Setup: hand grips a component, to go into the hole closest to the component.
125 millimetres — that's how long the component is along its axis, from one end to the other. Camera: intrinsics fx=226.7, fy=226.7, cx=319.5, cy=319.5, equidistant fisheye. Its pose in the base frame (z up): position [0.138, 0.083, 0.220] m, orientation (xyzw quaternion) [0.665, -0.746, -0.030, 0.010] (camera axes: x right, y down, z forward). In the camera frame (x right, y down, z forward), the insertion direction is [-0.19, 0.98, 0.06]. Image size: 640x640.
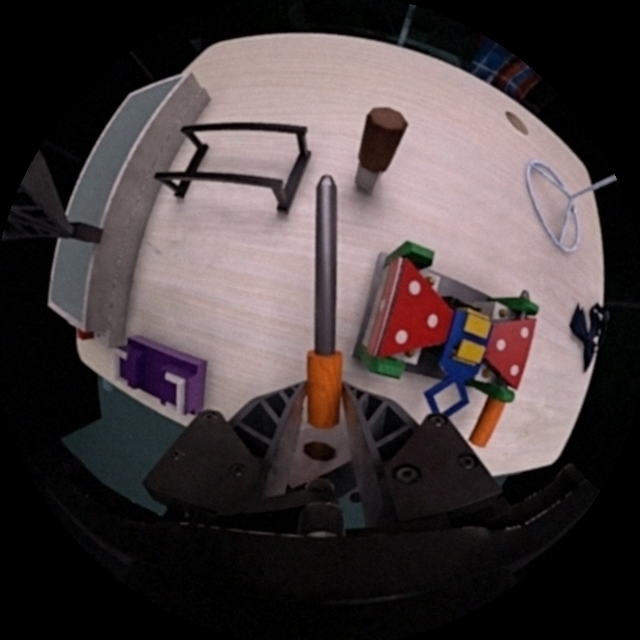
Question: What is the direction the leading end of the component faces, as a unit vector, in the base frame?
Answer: [-0.99, 0.13, -0.11]
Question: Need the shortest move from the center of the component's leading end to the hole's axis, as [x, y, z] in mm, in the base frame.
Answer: [-0.6, -1.8, 2.5]
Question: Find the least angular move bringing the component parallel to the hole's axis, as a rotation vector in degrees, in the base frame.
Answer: [2, 6, -10]
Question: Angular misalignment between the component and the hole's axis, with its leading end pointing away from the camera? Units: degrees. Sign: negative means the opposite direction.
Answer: 7
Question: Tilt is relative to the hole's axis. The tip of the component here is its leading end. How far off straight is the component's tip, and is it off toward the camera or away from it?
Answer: 7°, away from the camera
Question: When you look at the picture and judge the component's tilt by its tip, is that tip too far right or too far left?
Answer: The tip is too far right.
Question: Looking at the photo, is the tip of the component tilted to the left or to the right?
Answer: To the right.
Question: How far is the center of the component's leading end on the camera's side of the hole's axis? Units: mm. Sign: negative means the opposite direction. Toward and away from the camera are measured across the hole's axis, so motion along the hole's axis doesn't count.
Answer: -2
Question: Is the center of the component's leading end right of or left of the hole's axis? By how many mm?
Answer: left, 2 mm
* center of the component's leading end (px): (323, 420)
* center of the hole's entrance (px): (319, 450)
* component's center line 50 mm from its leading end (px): (325, 330)
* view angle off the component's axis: 55°
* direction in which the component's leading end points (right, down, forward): [-0.01, 0.99, 0.16]
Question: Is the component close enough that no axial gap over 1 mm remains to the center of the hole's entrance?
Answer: no
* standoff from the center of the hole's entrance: 19 mm
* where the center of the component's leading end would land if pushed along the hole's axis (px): (316, 447)
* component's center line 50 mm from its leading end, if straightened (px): (343, 330)
